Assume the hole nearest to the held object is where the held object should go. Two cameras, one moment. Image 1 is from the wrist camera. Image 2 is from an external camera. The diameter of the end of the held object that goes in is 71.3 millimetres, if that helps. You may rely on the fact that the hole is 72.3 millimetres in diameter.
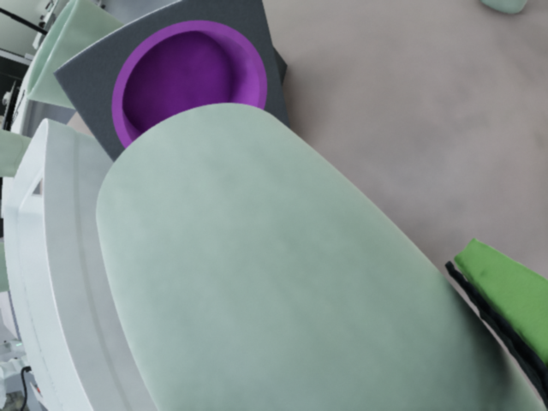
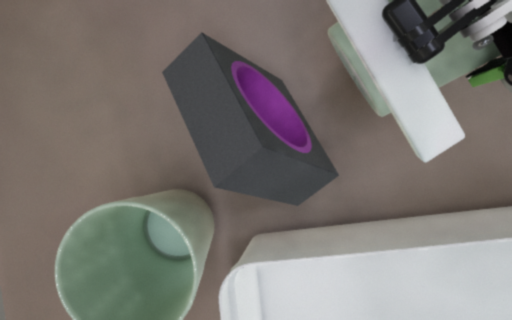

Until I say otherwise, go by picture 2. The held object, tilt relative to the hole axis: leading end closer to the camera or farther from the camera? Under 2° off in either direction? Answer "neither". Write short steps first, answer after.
If it were straight, the held object would be seen about 83° from end-on
It's seen about 94° from end-on
Its back end leans 94 - 83 = 11° farther from the camera, so its leading end points closer to the camera
Answer: closer

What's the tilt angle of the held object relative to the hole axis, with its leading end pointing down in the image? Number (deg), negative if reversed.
-8

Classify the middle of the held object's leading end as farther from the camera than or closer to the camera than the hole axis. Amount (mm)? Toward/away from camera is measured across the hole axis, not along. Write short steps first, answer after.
Picture 2: leading end at [352, 74], hole at [273, 106]
Picture 1: leading end at [199, 193], hole at [195, 103]
Let g be the gap along the axis, d the offset away from picture 2's camera, and s the offset downward in picture 2
s ≈ 18.4 mm
In picture 2 it looks 52.2 mm out along the axis: 0.96 g + 0.28 d - 0.01 s = 52.2
In picture 1 it looks 19.8 mm out along the axis: 0.42 g + 0.89 d + 0.19 s = 19.8
Solving: g = 57.1 mm, d = -8.6 mm
Answer: 8.6 mm closer

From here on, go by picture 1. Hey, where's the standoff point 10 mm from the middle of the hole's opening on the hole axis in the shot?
[202, 109]

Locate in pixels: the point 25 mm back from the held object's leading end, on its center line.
[238, 257]

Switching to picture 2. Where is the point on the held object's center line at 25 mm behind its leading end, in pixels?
[386, 53]

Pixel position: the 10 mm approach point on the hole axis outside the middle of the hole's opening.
[283, 97]

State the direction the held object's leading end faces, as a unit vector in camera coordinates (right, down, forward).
[-0.84, 0.52, 0.17]

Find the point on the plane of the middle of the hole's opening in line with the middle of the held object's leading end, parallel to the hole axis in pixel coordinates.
[287, 128]

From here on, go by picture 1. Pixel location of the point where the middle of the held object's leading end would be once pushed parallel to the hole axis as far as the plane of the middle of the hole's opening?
[162, 127]

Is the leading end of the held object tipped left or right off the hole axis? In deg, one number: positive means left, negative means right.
3
